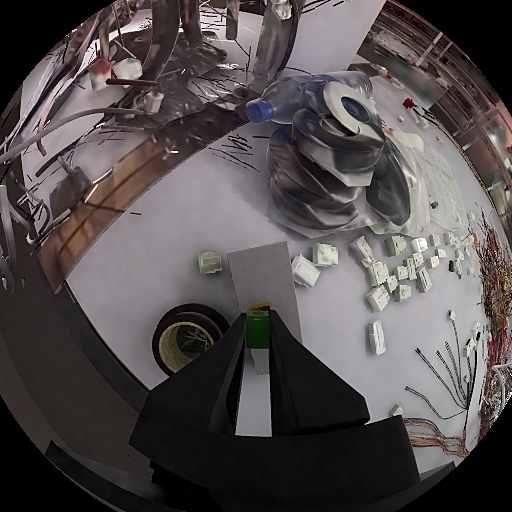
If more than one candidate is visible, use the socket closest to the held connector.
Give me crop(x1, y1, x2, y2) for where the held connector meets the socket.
crop(200, 270, 300, 370)
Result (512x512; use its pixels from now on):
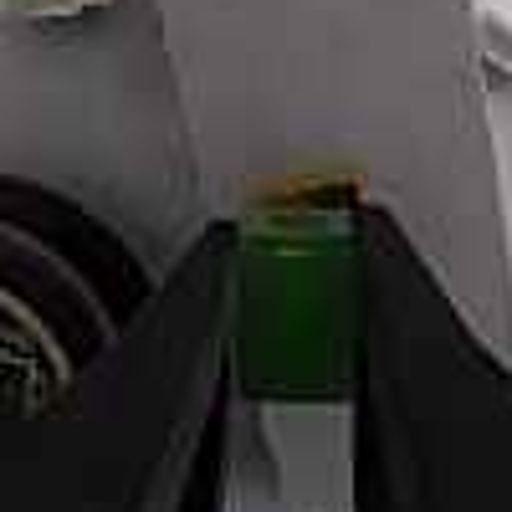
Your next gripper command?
Swing the held connector's rear end 3° to the right, pivoting on its leading end. Roll it 11° anticlockwise, as seen from its rear end. Move the held connector 3 mm to the right and 3 mm away from the viewer. Then slide it straight in.
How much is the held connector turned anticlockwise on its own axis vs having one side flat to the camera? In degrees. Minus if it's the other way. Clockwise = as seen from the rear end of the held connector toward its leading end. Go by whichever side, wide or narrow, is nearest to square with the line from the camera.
2
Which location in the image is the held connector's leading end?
(295, 286)
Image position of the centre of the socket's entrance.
(320, 266)
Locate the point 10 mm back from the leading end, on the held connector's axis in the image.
(293, 329)
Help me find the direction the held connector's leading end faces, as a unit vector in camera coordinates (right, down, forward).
[0.03, -0.14, 0.99]
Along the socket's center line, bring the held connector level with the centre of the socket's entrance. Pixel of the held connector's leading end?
(292, 251)
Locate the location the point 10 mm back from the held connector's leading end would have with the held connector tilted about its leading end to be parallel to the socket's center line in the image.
(299, 330)
